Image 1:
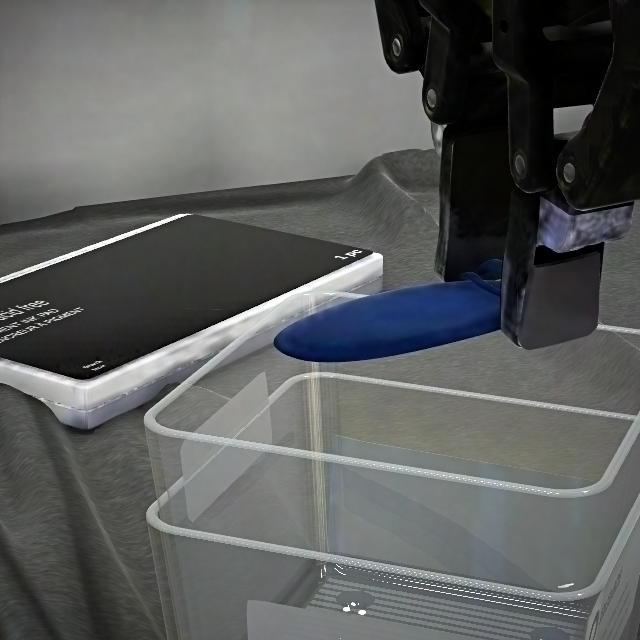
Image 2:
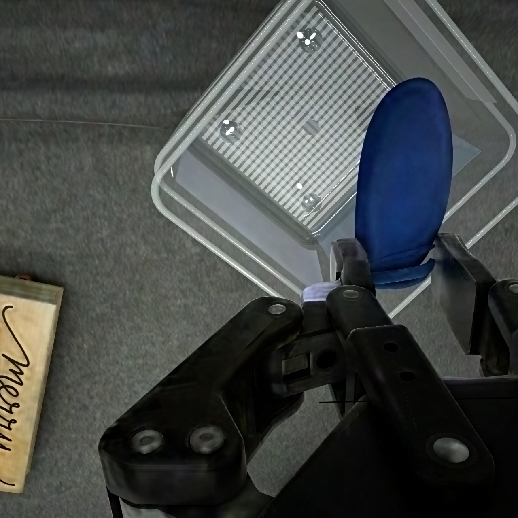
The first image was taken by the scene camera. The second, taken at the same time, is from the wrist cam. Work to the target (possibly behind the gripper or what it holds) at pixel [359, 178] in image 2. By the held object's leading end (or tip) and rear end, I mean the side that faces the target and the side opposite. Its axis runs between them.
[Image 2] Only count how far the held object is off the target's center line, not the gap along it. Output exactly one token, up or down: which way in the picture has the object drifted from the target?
down
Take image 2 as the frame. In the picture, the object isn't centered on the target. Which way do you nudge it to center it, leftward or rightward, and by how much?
Leftward, 10.7 mm
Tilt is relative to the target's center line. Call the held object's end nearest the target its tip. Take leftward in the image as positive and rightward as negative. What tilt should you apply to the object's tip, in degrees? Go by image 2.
7.6°
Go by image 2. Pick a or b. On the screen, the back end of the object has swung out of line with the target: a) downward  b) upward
b
